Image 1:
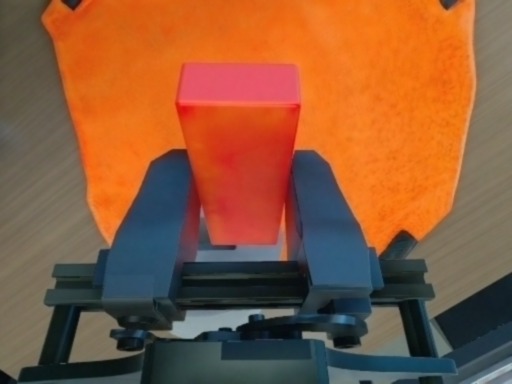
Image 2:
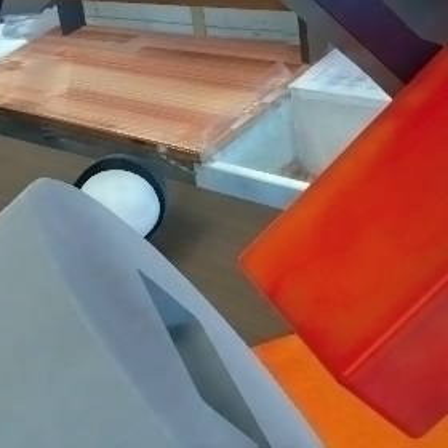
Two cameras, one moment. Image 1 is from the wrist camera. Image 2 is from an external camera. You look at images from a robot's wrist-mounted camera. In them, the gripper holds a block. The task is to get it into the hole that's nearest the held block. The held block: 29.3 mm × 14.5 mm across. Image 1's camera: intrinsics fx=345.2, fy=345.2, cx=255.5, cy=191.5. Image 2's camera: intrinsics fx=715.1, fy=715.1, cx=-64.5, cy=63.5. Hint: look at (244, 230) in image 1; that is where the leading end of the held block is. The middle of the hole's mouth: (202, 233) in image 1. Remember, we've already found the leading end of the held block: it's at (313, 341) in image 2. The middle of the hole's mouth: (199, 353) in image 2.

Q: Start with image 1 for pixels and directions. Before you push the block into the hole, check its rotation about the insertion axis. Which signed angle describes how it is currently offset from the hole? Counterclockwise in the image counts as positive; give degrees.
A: -3.5°

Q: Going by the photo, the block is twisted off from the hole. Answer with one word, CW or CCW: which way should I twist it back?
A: CCW

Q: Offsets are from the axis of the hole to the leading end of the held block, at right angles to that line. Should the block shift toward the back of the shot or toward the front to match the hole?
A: Toward the back

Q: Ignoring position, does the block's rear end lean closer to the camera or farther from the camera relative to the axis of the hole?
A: closer

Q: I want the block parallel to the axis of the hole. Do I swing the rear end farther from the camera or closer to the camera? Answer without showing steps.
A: farther
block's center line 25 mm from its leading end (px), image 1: (243, 204)
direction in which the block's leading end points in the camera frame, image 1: [-0.01, 0.51, 0.86]
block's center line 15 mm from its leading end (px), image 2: (392, 265)
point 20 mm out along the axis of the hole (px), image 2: (289, 280)
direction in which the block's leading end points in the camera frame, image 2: [-0.62, 0.76, 0.18]
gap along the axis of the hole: 18.4 mm
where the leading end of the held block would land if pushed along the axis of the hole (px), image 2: (213, 419)
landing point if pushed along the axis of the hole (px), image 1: (242, 248)
